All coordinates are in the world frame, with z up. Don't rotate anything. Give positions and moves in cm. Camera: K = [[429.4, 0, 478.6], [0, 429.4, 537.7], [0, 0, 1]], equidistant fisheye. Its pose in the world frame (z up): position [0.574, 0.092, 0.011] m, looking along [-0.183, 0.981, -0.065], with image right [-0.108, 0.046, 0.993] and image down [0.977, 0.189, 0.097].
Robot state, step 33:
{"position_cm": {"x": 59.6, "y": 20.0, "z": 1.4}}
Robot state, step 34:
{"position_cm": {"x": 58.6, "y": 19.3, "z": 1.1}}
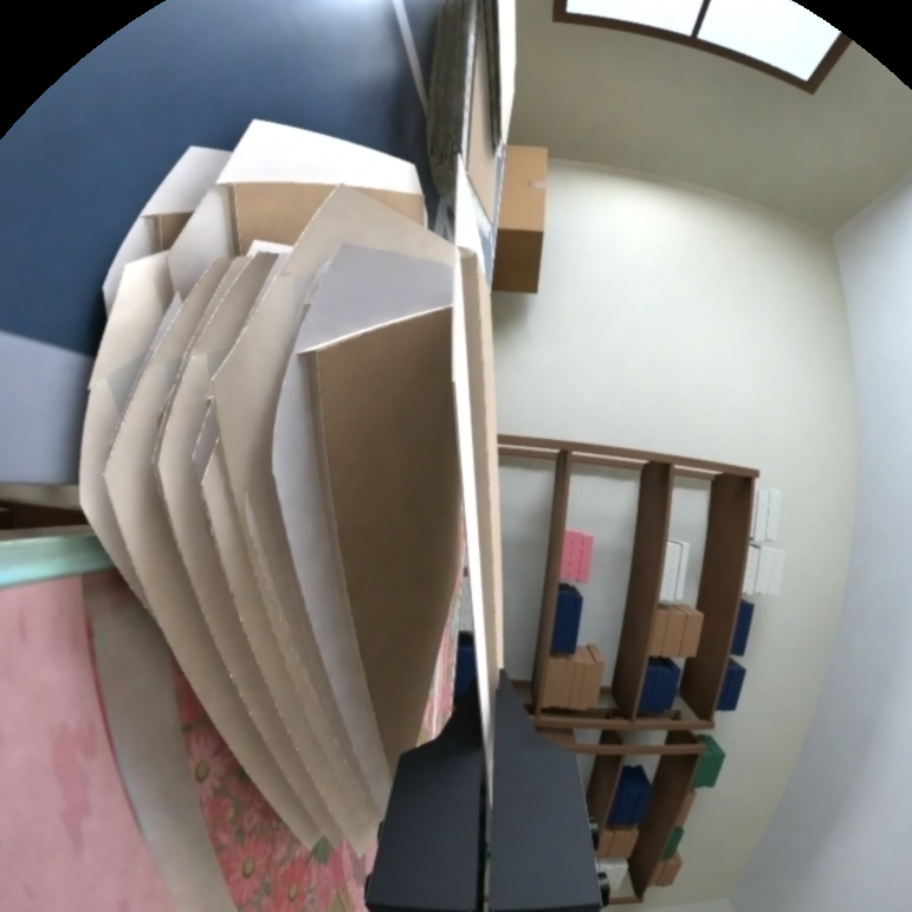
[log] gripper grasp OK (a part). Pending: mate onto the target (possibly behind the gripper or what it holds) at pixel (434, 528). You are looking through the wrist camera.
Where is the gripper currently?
{"x": 58.6, "y": 19.3, "z": 1.1}
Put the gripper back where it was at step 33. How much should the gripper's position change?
{"x": 1.0, "y": 0.7, "z": 0.3}
